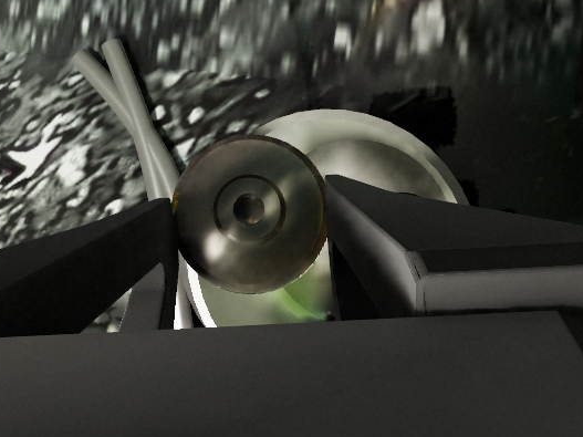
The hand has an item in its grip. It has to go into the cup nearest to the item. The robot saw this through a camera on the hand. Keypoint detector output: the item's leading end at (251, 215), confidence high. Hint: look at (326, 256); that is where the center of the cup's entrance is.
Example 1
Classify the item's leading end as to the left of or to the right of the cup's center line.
left

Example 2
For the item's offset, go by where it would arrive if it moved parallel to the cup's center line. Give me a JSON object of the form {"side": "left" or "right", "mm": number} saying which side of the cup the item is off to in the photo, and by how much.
{"side": "left", "mm": 13.7}

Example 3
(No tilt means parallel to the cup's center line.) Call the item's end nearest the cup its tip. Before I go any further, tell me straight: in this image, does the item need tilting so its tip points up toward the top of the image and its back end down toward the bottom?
Yes

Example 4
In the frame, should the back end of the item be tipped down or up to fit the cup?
down

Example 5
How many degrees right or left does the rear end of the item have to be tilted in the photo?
10° left.

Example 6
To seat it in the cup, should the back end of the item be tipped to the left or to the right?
left

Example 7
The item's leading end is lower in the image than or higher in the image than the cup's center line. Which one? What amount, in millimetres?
higher, 8.7 mm

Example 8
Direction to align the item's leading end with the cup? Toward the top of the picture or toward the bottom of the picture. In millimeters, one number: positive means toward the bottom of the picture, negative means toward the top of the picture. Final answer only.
+8.7
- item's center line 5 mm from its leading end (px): (249, 210)
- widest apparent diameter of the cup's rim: 281 px
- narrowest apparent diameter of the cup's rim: 270 px
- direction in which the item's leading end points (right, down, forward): [0.08, 0.26, 0.96]
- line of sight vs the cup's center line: 11°
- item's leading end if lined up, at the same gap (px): (320, 261)
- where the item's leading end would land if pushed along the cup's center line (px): (260, 212)
